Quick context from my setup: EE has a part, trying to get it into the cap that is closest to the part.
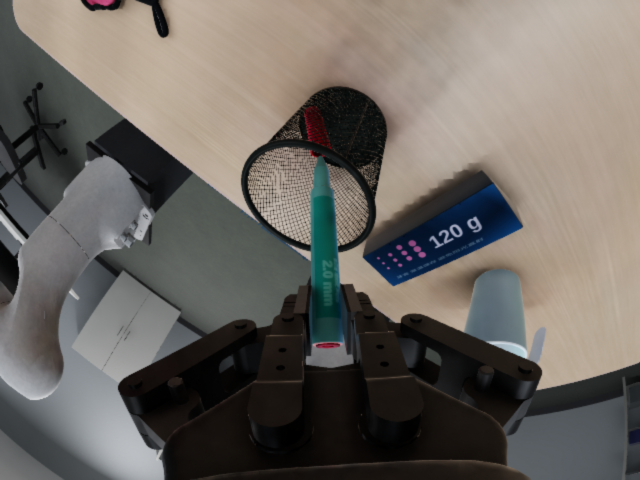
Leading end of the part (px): (320, 156)
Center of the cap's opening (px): (321, 151)
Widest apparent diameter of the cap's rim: 18 px
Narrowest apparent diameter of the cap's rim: 10 px
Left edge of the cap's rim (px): (312, 153)
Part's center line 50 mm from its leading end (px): (322, 210)
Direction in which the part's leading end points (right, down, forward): [-0.03, -0.86, 0.50]
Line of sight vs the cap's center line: 55 deg
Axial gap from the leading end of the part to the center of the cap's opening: 7.8 mm
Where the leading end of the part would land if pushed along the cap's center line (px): (318, 148)
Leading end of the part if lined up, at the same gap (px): (322, 159)
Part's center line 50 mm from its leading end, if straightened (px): (333, 217)
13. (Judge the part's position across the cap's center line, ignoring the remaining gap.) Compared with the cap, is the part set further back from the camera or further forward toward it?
Further forward
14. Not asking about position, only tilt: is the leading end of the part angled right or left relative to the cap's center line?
Right
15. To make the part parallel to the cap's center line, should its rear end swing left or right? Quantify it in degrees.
Right, 7 deg
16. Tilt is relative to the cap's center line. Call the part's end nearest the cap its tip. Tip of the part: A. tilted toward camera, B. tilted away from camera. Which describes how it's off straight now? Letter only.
B
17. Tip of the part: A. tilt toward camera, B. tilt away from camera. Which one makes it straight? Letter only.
A
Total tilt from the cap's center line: 14 deg
